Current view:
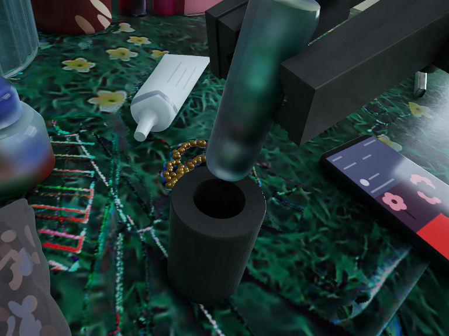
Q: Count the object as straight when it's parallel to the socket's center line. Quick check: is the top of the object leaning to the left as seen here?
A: No.

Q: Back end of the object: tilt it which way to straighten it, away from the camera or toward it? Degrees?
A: Away from the camera, 2°
